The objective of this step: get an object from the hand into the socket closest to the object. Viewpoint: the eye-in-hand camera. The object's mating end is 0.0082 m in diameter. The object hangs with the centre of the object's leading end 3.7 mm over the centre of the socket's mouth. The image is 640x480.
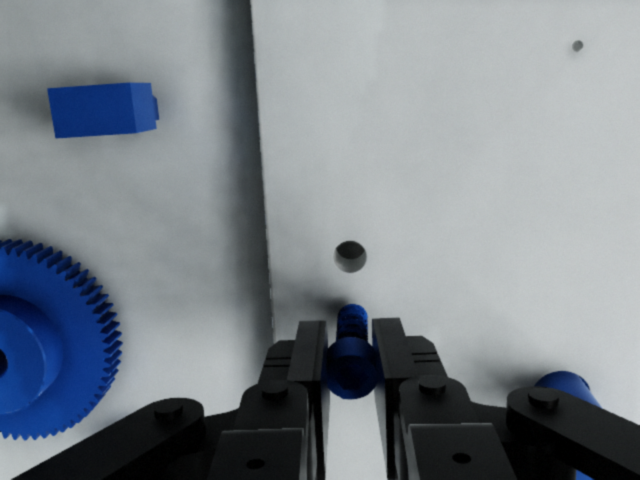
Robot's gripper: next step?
Tilt the object's back end 10 degrees toward the viewer, pivoting on its leading end. Move the object 2 mm to the left and 16 mm toward the viewer. Then slide it straight in.

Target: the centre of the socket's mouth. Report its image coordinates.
(349, 256)

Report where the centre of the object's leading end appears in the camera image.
(352, 316)

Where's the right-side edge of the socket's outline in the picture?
(366, 257)

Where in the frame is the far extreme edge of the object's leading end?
(351, 329)

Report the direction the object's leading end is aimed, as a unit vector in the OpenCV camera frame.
[0.06, -0.40, 0.91]

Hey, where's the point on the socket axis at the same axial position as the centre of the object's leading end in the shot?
(349, 260)

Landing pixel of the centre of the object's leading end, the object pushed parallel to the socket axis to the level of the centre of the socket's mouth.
(352, 311)

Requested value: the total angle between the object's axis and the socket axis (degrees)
10 degrees
